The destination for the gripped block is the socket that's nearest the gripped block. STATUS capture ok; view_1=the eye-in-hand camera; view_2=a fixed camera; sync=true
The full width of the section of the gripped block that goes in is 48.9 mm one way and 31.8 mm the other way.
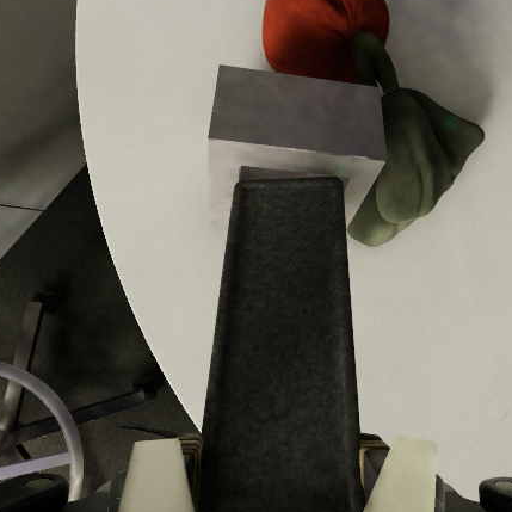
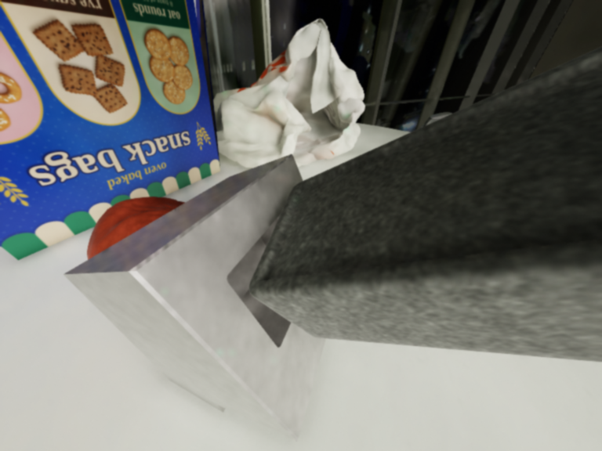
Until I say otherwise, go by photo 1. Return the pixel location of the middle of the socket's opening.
(290, 191)
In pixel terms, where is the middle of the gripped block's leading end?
(291, 198)
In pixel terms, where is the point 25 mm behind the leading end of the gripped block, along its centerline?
(290, 243)
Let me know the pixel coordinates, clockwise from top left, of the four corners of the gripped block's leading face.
(237, 178), (340, 174), (339, 216), (248, 219)
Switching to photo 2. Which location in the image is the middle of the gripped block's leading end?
(299, 254)
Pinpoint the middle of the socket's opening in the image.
(289, 261)
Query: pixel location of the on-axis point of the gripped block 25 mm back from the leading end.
(363, 241)
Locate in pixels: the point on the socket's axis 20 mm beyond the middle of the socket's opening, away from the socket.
(336, 258)
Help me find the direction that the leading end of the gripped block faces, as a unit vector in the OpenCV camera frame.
[-0.79, 0.23, 0.56]
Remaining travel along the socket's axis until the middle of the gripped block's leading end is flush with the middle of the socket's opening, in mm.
6.0 mm
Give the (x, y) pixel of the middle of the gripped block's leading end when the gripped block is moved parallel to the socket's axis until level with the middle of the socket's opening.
(285, 254)
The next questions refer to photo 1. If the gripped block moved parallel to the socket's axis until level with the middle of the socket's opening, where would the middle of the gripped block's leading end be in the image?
(292, 187)
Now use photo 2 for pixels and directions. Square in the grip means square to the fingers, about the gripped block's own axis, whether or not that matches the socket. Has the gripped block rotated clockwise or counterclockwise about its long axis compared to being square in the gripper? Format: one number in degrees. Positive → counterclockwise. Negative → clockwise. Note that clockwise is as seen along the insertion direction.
6
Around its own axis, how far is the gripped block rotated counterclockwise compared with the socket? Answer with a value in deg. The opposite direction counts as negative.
14
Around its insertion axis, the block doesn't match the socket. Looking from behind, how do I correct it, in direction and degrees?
Clockwise by 14°
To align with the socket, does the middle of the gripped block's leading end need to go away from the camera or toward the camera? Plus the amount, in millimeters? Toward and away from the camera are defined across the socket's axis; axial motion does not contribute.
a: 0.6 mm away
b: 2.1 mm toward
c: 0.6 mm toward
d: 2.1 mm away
d
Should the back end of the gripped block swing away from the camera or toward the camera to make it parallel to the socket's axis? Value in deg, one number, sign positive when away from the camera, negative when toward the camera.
6
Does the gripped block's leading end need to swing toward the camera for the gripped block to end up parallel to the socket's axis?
Yes
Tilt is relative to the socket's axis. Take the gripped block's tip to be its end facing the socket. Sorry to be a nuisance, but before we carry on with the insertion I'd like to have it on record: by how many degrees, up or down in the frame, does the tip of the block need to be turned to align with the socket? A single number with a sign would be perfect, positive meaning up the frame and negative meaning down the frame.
+5°
